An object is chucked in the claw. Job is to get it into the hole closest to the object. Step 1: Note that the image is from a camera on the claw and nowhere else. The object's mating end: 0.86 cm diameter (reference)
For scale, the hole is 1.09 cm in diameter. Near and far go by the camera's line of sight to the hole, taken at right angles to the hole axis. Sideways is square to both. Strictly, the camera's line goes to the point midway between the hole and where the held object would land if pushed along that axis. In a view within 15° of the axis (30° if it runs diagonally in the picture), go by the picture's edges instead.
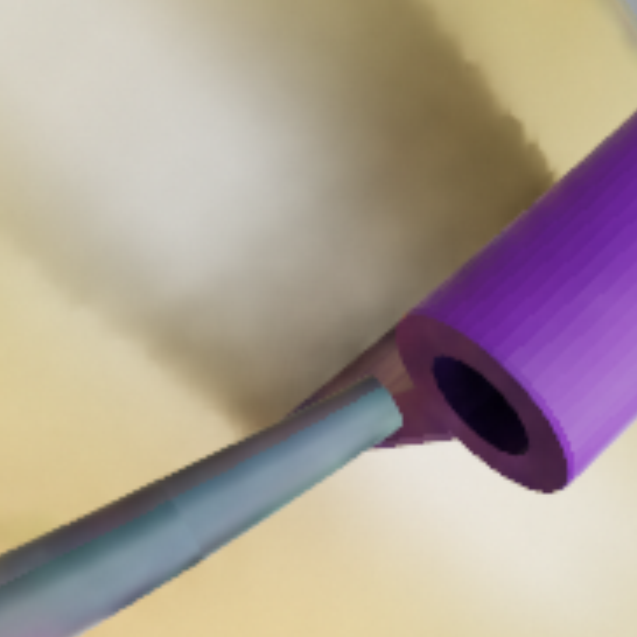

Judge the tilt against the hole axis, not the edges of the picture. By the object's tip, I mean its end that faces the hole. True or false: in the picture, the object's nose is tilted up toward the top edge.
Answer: False

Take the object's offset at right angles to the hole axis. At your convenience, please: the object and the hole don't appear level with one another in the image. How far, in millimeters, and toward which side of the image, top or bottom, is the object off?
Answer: Toward the top, 5.6 mm

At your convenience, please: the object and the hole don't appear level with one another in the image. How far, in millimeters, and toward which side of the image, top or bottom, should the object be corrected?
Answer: Toward the bottom, 5.6 mm

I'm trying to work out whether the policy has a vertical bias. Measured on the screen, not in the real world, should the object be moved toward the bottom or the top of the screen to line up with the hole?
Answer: Bottom

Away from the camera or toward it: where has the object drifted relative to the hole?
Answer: Away from it

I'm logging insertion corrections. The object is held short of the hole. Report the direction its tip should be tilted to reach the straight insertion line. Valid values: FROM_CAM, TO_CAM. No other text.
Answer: FROM_CAM
